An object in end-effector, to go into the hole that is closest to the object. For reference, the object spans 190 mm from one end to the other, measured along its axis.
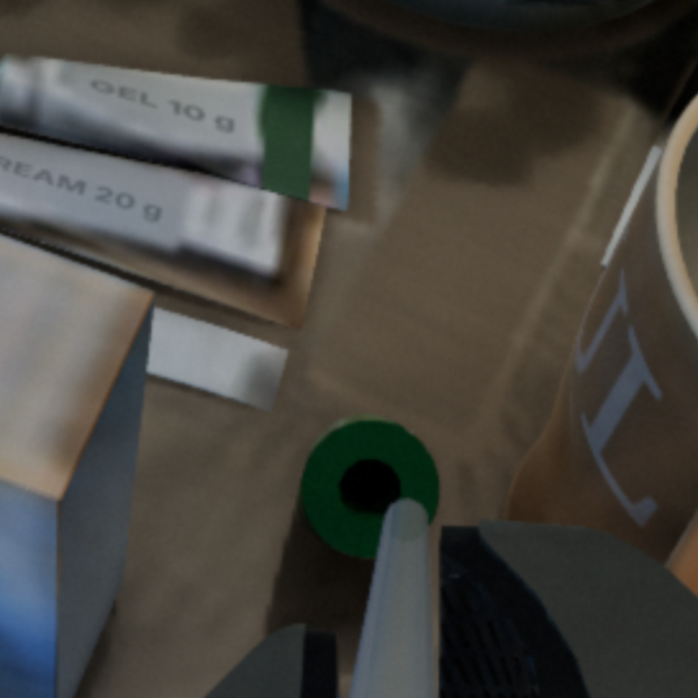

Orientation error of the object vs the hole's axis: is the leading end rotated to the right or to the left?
right

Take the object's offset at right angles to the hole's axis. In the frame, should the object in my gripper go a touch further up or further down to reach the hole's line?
up

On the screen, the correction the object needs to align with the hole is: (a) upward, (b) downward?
(a) upward

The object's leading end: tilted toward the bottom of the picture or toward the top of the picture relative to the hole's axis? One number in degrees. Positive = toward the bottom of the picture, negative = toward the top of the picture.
-1

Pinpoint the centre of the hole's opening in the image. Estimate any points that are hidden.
[370, 489]

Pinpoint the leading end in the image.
[406, 520]

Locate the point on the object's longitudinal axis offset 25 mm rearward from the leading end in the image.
[405, 537]

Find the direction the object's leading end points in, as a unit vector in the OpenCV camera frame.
[0.03, -0.06, 1.00]

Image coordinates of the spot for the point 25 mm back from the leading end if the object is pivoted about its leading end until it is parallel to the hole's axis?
[413, 534]

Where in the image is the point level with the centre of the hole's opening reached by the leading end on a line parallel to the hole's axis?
[402, 511]

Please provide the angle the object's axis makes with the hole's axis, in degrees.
3
